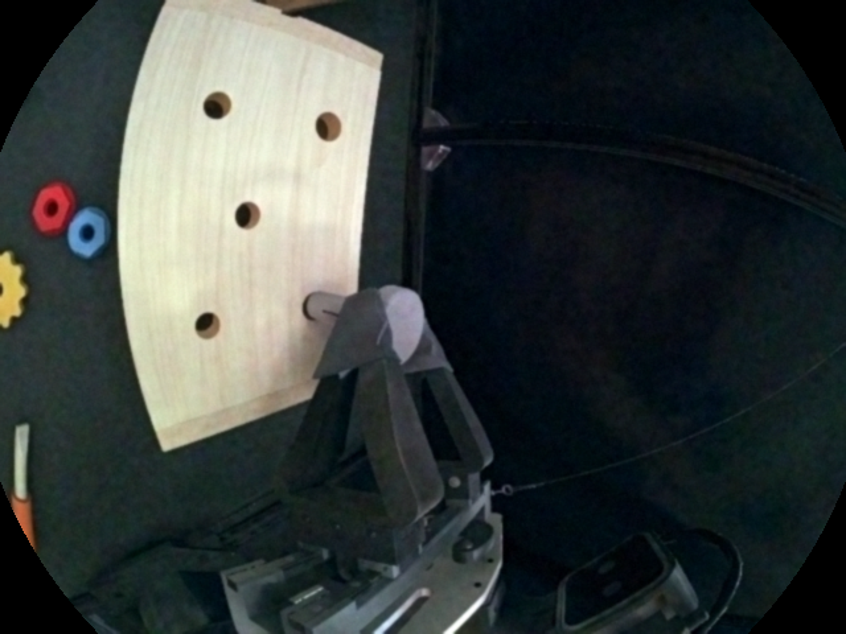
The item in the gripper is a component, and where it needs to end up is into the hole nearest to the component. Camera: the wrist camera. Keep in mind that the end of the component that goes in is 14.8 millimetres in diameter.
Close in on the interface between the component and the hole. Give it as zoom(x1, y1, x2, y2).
zoom(250, 240, 390, 380)
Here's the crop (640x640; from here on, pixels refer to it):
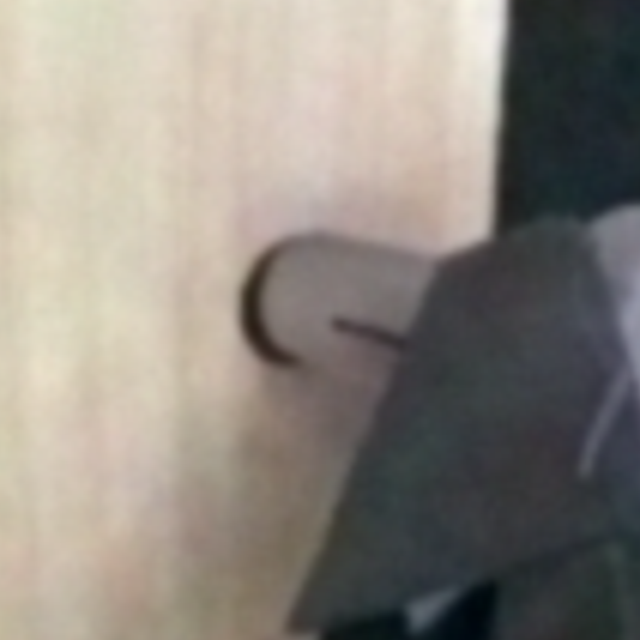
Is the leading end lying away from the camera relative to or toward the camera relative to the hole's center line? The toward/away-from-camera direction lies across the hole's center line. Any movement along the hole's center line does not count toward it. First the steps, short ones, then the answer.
Leading end at [308, 293], hole at [295, 301]
Gap along the axis ≈ 4.0 mm
Pushed straight in, it lands at [289, 285]
Its miss has a component of 12.0 px toward the camera
Scale that way ≈ 6.84 px/mm
Offset = 12.0 / 6.84 = 1.8 mm
Final answer: toward
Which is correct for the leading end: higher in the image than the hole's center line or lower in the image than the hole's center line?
higher
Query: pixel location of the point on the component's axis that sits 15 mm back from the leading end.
[397, 319]
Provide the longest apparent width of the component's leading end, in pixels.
127 px
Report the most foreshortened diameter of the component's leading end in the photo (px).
92 px
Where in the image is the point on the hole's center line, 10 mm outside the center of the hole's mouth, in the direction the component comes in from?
[344, 322]
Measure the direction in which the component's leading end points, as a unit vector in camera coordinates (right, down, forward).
[-0.85, -0.21, 0.48]
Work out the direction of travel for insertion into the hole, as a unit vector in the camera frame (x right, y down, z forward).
[-0.78, -0.26, 0.56]
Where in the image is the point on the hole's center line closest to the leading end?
[314, 309]
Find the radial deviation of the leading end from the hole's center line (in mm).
2.3 mm
